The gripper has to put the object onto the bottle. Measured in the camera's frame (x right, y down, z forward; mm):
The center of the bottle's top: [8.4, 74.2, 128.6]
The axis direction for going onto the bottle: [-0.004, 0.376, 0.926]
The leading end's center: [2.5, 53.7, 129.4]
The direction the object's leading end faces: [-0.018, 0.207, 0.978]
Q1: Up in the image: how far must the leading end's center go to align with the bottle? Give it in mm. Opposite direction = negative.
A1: -19.2
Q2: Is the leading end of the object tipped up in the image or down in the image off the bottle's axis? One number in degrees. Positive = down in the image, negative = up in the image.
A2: -10
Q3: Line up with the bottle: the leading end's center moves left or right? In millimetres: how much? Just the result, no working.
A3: Right, 5.9 mm
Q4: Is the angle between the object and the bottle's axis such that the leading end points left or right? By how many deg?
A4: Left, 1 degree
